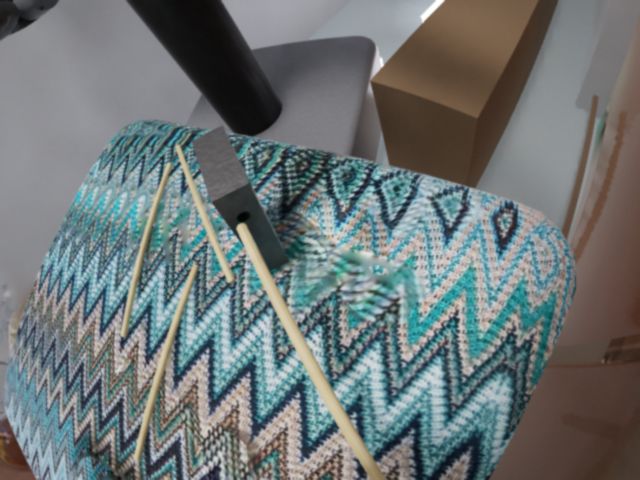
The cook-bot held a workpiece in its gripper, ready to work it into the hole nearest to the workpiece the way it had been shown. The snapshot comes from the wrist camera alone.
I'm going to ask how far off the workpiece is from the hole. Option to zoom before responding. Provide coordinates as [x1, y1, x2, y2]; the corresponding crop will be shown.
[180, 190, 280, 290]
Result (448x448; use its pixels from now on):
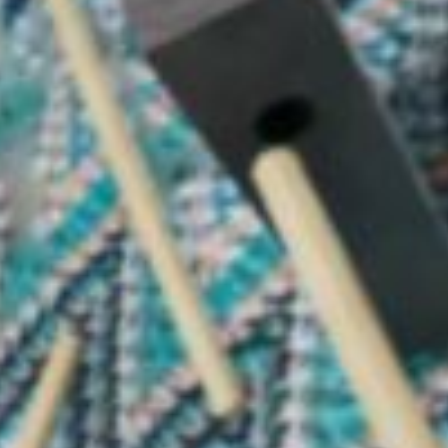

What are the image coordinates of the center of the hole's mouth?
(285, 121)

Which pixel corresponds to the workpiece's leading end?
(271, 157)

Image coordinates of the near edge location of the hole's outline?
(277, 102)

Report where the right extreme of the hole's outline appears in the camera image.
(315, 108)

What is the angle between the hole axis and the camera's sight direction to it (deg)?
52.6

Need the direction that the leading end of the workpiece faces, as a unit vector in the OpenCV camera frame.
[-0.47, -0.83, 0.30]

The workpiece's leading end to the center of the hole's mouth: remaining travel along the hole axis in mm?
6.1 mm

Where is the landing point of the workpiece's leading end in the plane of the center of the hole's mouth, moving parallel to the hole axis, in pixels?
(256, 122)

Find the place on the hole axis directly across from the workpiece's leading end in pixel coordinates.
(300, 156)

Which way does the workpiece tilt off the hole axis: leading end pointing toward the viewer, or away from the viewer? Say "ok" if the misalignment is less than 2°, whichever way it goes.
toward

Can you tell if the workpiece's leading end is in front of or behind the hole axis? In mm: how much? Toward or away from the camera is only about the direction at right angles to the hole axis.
2.1 mm in front

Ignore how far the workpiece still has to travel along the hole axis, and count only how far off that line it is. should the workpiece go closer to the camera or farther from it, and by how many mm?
farther from the camera, 2.1 mm

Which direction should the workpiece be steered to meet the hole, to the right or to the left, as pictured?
It should be steered to the right.
